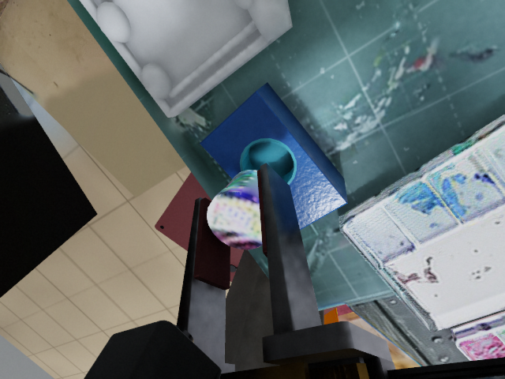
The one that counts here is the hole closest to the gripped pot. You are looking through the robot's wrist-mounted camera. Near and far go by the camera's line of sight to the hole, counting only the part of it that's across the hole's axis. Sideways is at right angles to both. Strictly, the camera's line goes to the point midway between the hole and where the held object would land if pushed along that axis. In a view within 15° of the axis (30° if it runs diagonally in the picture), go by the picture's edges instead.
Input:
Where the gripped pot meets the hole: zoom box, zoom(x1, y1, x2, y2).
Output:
zoom(190, 100, 330, 240)
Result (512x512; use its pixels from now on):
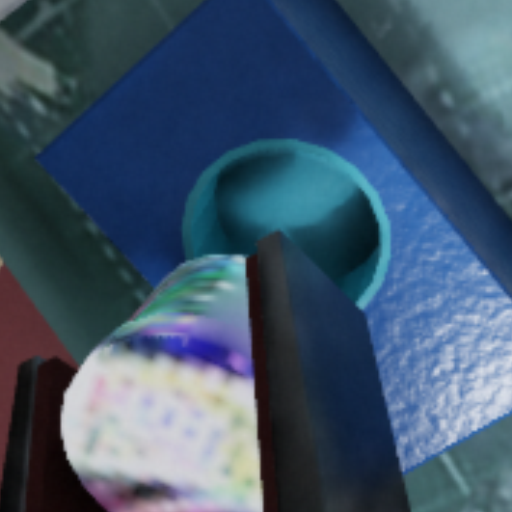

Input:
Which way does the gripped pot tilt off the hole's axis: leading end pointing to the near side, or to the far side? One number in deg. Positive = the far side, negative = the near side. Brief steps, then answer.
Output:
If it were straight, the gripped pot would be seen about 31° from end-on
It's seen about 32° from end-on
Its tail end leans 32 - 31 = 1° to the far side, so its leading end points to the near side
Answer: -1

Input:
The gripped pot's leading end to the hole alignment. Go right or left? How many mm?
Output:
right, 1.1 mm

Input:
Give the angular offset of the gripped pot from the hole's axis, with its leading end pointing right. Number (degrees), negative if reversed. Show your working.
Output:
Leading end at (233, 336)
30 mm back along its center line: (180, 447)
If it were straight, that would be at (184, 445)
The difference has a component of 2.6 px left
At about 7.75 px/mm, that's 2.6 / 7.75 = 0.3 mm
Its tail end leans asin(0.3 / 30) = 1° that way, so its leading end points right
Answer: +1

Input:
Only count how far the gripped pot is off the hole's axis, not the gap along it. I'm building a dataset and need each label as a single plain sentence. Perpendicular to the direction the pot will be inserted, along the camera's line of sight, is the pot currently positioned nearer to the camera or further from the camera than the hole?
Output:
It is positioned further from the camera.

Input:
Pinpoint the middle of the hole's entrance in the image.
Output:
(284, 241)

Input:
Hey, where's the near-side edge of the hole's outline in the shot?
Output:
(322, 156)

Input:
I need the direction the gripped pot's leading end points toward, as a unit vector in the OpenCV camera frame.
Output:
[0.23, -0.47, 0.85]

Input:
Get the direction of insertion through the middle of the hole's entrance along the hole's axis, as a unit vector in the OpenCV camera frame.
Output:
[0.22, -0.46, 0.86]

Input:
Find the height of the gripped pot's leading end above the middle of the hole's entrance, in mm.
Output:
17.9 mm

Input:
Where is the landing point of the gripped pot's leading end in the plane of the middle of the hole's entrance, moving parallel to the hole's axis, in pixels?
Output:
(256, 287)
